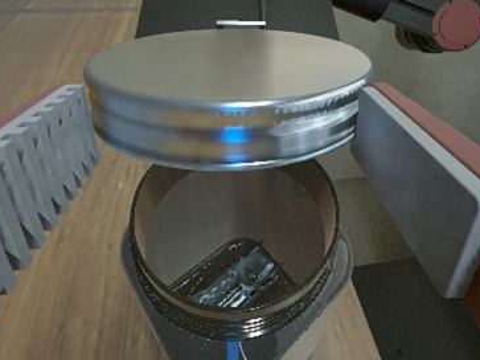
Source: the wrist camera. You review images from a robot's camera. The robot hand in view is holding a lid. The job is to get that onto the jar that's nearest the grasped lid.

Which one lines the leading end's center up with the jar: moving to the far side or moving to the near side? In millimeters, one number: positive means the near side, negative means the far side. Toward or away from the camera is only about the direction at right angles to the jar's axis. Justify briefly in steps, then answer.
Leading end at (237, 98), jar at (237, 196)
Gap along the axis ≈ 37.3 mm
Pushed straight on, it lands at (236, 172)
Its miss has a component of 23.5 px to the far side
Scale that way ≈ 2.12 px/mm
Offset = 23.5 / 2.12 = 11.1 mm
Answer: 11.1

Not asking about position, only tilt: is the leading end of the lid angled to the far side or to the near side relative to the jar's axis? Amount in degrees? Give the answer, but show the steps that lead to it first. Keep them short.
If it were straight, the lid would be seen about 53° from end-on
It's seen about 68° from end-on
Its top leans 68 - 53 = 15° to the far side, so its leading end points to the near side
Answer: 15 deg to the near side

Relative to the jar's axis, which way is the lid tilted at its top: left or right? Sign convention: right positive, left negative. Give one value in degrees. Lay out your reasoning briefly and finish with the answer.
Leading end at (237, 98)
10 mm back along its center line: (236, 69)
If it were straight, that would be at (237, 72)
The difference has a component of 0.9 px left
At about 3.23 px/mm, that's 0.9 / 3.23 = 0.3 mm
Its top leans asin(0.3 / 10) = 2° that way, so its leading end points right
Answer: -2
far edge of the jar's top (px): (238, 126)
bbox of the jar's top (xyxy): [128, 127, 340, 312]
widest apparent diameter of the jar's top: 213 px
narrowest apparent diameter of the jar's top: 185 px
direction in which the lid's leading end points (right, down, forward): [-0.01, 0.92, 0.40]
